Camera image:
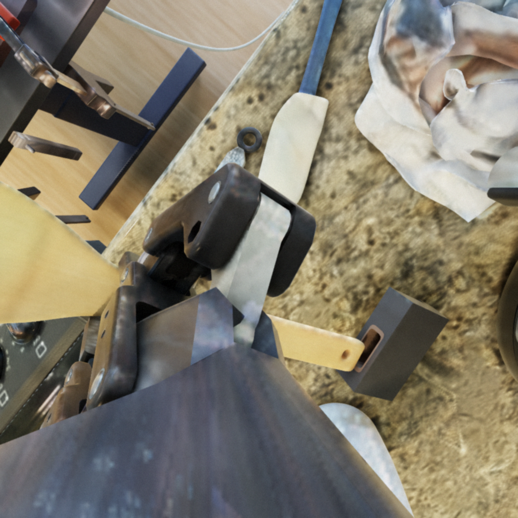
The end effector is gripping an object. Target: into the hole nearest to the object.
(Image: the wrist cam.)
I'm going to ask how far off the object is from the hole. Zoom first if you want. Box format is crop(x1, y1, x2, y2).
crop(250, 280, 440, 470)
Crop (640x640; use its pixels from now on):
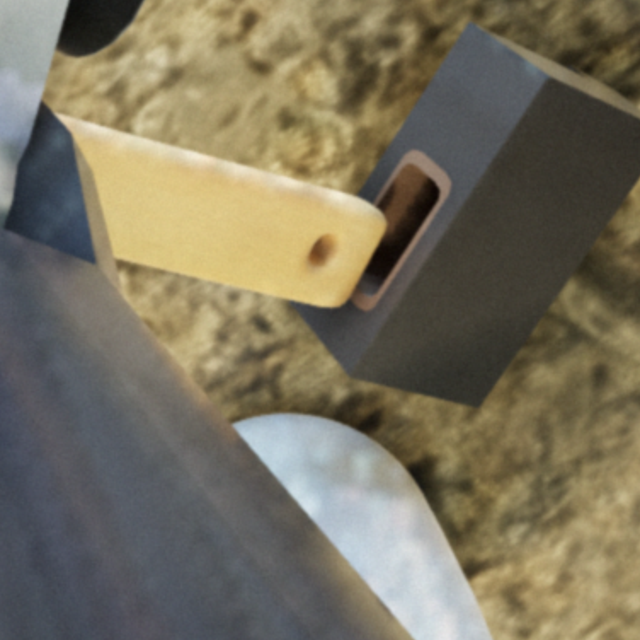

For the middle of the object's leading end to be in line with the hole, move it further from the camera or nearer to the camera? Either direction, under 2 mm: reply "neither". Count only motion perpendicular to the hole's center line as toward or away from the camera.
Nearer

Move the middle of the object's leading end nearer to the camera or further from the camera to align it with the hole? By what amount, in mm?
Nearer, 5 mm

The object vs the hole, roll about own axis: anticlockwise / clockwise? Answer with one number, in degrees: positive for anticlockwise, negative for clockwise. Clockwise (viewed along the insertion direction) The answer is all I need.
6.3

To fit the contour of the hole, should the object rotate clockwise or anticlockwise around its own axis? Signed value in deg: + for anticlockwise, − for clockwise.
-6.3

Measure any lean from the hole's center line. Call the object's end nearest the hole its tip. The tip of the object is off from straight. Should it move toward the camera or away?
toward

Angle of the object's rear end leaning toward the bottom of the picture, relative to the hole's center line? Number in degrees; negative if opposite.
1.4

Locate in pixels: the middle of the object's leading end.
(357, 256)

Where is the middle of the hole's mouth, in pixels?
(389, 229)

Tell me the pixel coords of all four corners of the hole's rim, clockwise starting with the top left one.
(408, 158), (444, 190), (370, 302), (337, 265)

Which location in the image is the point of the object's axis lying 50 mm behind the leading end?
(222, 221)

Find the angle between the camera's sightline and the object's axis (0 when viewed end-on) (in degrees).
34.8°

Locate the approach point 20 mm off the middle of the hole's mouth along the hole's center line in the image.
(331, 210)

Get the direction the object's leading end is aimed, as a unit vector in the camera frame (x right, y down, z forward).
[0.75, 0.32, 0.59]

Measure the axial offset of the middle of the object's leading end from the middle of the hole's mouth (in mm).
2 mm

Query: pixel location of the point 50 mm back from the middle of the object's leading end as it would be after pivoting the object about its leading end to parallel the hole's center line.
(202, 208)

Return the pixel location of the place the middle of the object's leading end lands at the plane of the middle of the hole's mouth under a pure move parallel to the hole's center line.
(364, 258)

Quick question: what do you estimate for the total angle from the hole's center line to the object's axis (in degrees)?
7.7°
